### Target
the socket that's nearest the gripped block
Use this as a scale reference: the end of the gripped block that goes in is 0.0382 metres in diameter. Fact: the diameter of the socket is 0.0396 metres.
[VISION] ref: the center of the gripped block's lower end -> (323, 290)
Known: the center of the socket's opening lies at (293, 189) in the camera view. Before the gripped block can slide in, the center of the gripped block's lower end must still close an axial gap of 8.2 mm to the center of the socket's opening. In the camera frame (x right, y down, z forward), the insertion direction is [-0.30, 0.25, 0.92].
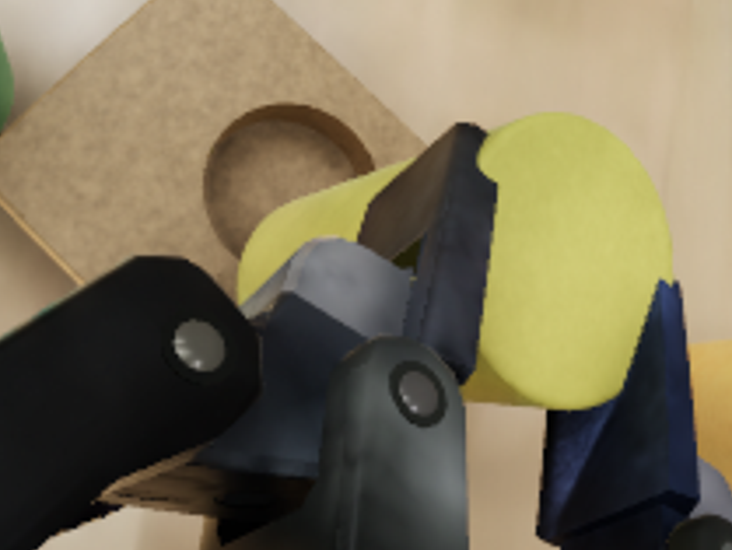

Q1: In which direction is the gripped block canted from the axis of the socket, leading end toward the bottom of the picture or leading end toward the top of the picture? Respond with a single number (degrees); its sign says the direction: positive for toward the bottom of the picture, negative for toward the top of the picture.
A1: -3

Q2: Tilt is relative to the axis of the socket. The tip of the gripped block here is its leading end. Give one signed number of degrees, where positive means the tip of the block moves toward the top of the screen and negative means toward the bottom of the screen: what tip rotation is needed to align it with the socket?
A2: -3

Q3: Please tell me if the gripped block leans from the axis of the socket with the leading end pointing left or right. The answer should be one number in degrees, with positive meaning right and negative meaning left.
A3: -11

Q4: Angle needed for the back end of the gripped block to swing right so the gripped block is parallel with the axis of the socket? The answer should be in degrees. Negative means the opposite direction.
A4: -11

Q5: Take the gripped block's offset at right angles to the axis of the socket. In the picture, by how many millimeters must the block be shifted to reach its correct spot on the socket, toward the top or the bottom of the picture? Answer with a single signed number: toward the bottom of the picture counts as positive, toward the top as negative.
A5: -22.3 mm

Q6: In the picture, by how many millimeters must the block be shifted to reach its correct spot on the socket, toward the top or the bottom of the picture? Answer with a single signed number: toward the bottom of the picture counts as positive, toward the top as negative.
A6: -22.3 mm
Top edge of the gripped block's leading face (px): (326, 197)
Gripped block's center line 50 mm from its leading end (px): (470, 275)
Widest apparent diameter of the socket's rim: 183 px
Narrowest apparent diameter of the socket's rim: 172 px
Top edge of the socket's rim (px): (296, 102)
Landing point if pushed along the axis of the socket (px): (314, 293)
